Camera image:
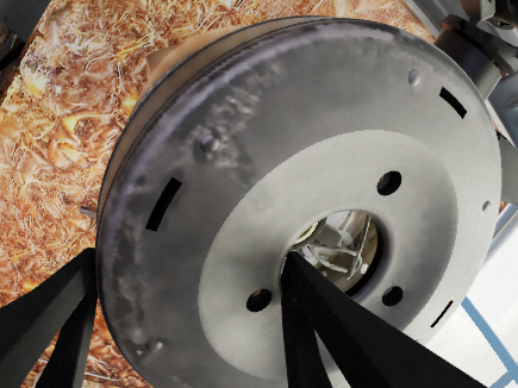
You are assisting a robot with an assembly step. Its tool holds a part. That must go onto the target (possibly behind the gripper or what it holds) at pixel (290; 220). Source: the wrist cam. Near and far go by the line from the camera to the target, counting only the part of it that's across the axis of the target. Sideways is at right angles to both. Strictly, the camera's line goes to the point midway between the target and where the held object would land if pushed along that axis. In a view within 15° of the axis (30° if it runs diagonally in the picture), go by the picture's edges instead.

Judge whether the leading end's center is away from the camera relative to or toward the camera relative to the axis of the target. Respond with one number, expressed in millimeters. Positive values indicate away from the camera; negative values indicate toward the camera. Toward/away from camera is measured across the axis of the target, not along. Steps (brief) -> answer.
Leading end at (309, 233), target at (290, 220)
Gap along the axis ≈ 17.5 mm
Pushed straight on, it lands at (296, 209)
Its miss has a component of 6.6 px toward the camera
Scale that way ≈ 1.92 px/mm
Offset = 6.6 / 1.92 = 3.4 mm
Final answer: -3.4
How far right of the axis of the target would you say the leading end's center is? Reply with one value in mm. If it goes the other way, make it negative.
4.2
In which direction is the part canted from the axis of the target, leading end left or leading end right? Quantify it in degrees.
6° left
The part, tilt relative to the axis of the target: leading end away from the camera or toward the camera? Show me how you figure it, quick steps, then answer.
If it were straight, the part would be seen about 41° from end-on
It's seen about 39° from end-on
Its rear end leans 41 - 39 = 2° toward the camera, so its leading end points away from the camera
Final answer: away
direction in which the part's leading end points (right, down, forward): [-0.12, -0.37, 0.92]
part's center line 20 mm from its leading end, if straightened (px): (328, 267)
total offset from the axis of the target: 5.4 mm
